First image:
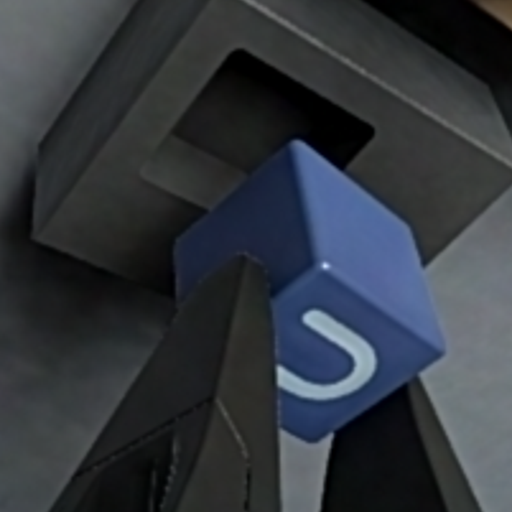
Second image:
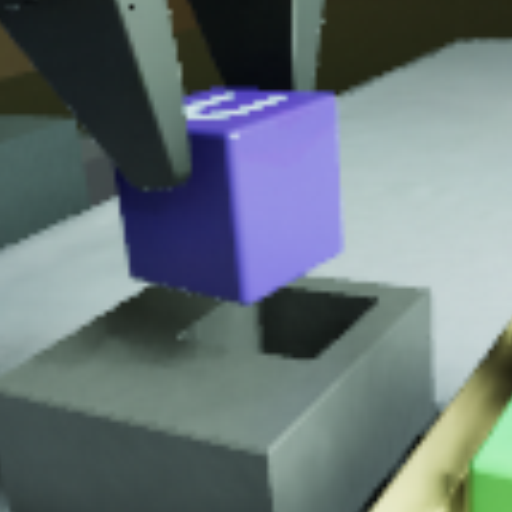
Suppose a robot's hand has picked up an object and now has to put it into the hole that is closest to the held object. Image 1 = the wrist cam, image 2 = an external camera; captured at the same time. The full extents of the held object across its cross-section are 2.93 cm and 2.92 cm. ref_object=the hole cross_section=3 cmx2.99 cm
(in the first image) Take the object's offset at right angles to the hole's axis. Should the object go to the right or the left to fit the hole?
It should go to the left.

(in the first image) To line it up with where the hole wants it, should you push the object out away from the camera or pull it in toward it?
Pull in

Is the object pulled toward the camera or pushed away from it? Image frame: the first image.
pushed

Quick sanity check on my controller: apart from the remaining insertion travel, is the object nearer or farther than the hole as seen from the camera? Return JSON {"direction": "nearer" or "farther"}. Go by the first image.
{"direction": "farther"}

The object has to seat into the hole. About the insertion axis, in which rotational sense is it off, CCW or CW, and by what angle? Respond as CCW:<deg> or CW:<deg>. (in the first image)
CW:9
